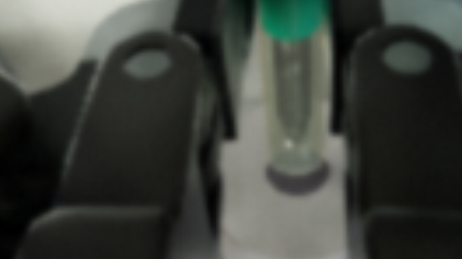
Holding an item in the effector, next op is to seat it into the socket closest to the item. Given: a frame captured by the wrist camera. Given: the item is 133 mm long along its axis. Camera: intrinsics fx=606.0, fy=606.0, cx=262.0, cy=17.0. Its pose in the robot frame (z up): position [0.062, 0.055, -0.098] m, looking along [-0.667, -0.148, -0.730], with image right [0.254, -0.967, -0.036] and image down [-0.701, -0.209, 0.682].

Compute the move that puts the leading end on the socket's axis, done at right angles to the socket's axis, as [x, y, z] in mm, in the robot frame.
[0.0, -0.1, -2.0]

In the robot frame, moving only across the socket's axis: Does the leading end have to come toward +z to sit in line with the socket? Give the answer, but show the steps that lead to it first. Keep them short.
Move to the right ≈ 0.3 mm, along [0.34, -0.94, -0.07]
Move further from the camera ≈ 2.0 mm, along [-0.02, 0.07, -1.00]
z: 0.3 × -0.07 + 2.0 × -1.0 = -2.0 mm
Answer: No

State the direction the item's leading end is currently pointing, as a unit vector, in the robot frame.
[-0.95, -0.31, 0.08]

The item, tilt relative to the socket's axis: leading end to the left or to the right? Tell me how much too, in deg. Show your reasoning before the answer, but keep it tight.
Leading end at (296, 167)
30 mm back along its center line: (293, 76)
If it were straight, that would be at (289, 85)
The difference has a component of 5.0 px to the right
At about 4.83 px/mm, that's 5.0 / 4.83 = 1.0 mm
Its back end leans asin(1.0 / 30) = 2° that way, so its leading end points to the left
Answer: 2° left

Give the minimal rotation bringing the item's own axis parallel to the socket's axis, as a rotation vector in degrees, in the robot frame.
[2, -4, 2]

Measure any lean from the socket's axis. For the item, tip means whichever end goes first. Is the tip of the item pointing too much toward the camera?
Yes

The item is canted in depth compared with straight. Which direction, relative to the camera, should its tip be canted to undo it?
Away from the camera

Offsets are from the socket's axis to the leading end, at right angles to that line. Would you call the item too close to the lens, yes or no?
Yes

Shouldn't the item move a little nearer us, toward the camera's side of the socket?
No

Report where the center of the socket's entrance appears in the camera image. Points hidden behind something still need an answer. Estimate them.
(297, 171)

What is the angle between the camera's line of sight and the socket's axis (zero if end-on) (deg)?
33

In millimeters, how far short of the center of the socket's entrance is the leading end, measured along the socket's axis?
4.6 mm

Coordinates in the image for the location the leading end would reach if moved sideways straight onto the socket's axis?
(296, 160)

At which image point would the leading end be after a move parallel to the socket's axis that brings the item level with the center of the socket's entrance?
(297, 178)
